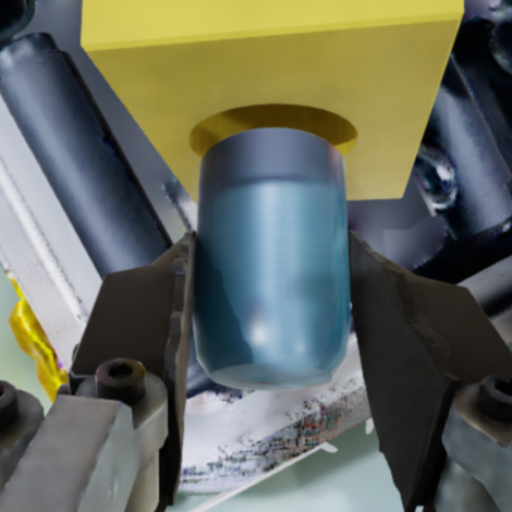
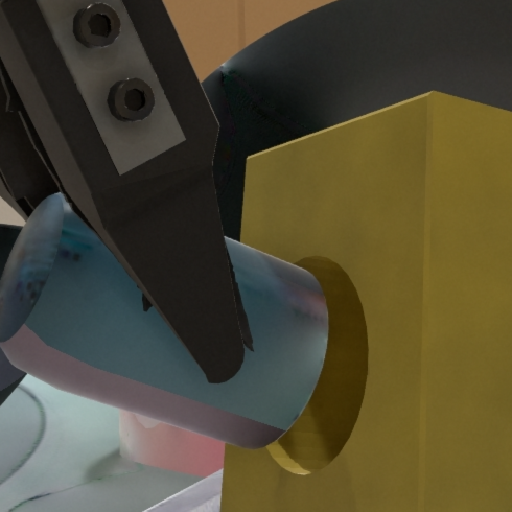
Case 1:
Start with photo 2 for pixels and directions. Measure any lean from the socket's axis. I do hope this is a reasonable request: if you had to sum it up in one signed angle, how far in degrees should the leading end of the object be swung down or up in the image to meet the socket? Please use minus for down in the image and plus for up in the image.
+11°
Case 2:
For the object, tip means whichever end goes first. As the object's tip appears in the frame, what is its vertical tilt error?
Tip tilted down
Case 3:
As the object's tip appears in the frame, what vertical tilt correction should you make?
Tip tilted up
